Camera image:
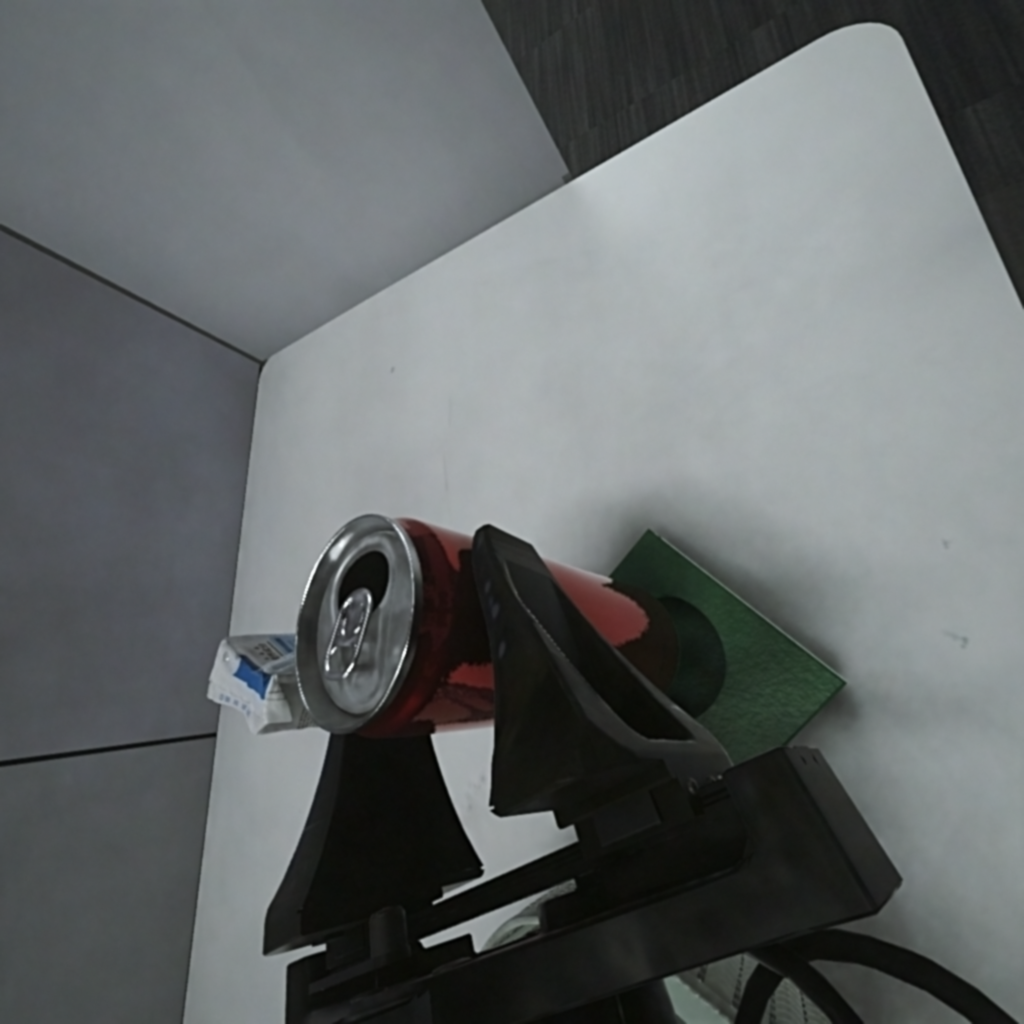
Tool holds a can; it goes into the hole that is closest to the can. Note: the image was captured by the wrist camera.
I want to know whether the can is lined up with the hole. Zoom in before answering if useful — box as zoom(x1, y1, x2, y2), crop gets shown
zoom(250, 420, 810, 980)
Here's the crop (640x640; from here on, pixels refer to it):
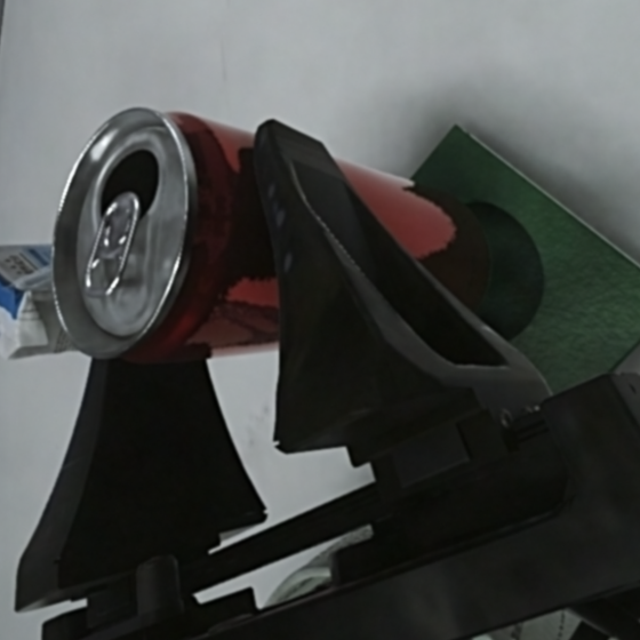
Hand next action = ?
Tilt the can's tail end 4° down in the image and 9° toward the camera, pivoting on its leading end. Shift the can 5.1 mm down in the image and 11.9 mm toward the camera. Then slide it straight in.
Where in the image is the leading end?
(431, 259)
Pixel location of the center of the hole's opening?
(465, 270)
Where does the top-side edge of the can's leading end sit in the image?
(425, 196)
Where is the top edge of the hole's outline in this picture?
(454, 198)
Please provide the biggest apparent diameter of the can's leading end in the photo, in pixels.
133 px
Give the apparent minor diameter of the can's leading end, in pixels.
116 px
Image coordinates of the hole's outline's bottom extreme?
(477, 348)
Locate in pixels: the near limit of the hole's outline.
(542, 265)
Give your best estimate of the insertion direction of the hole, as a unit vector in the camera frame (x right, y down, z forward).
[0.52, 0.22, 0.82]
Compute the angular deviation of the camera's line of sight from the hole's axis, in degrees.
15°
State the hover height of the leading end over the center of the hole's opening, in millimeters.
5.9 mm
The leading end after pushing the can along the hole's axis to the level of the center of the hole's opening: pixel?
(435, 259)
